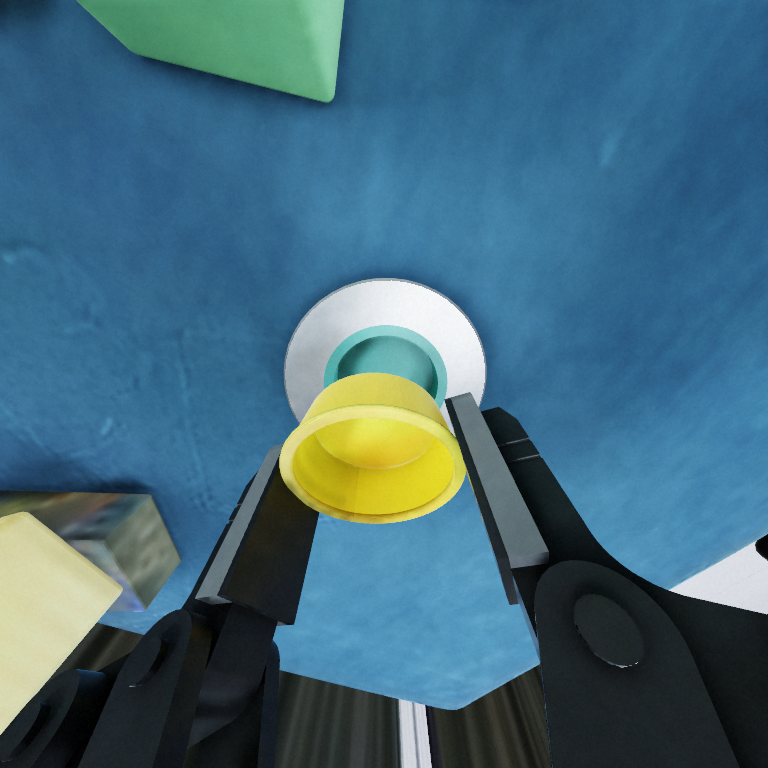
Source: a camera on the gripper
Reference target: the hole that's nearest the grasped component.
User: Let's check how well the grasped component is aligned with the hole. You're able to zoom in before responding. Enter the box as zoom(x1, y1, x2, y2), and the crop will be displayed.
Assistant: zoom(270, 320, 510, 560)
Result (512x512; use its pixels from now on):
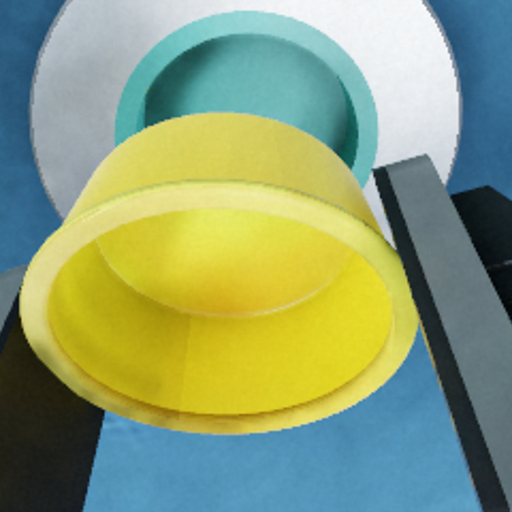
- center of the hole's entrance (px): (247,144)
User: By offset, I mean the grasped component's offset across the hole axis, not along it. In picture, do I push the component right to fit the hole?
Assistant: Yes
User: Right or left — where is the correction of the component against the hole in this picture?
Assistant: Right
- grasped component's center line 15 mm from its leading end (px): (221,311)
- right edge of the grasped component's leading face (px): (364,226)
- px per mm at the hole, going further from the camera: 4.5
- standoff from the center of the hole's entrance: 0.0321 m
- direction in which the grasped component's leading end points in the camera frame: [0.00, -0.57, 0.82]
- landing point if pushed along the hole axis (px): (227,143)
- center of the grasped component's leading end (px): (225,226)
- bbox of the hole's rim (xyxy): [135, 33, 358, 239]
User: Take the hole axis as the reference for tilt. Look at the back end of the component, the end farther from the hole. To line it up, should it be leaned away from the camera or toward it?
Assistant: Toward it
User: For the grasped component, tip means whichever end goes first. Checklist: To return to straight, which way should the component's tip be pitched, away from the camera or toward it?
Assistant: The tip should be pitched 13° away from the camera.
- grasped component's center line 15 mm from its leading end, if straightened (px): (223,292)
